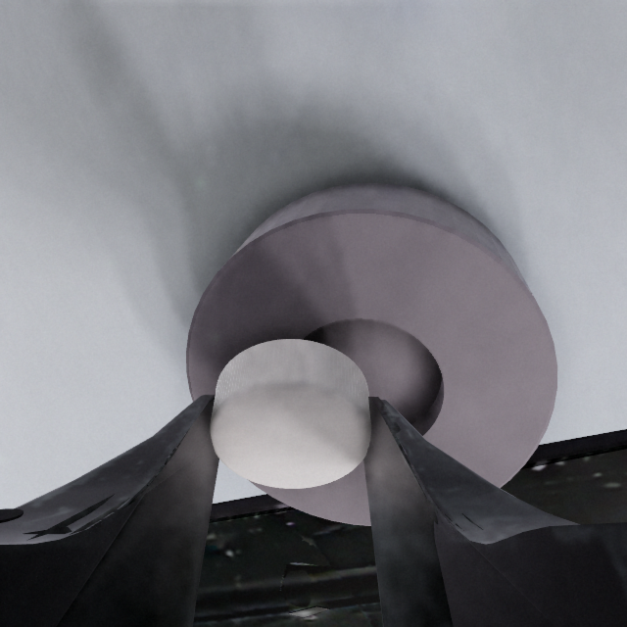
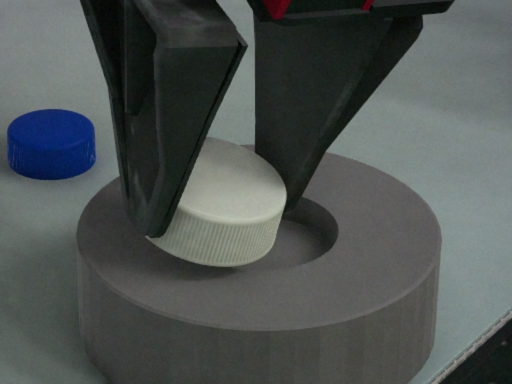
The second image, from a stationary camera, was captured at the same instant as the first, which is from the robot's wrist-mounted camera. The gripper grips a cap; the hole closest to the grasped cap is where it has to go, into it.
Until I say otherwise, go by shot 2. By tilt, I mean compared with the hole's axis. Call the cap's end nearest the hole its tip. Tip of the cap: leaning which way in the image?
Left
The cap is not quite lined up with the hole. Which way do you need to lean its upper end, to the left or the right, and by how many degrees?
To the left, 14°
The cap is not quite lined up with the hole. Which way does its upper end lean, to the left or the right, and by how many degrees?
To the right, 14°
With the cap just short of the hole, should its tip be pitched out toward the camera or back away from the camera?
Out toward the camera
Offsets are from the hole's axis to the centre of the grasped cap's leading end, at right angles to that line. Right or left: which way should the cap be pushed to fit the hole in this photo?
It should be pushed to the right.
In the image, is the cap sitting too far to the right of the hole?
No
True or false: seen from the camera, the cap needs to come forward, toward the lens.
False
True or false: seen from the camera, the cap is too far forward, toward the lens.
True
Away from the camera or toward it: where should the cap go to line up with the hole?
Away from it
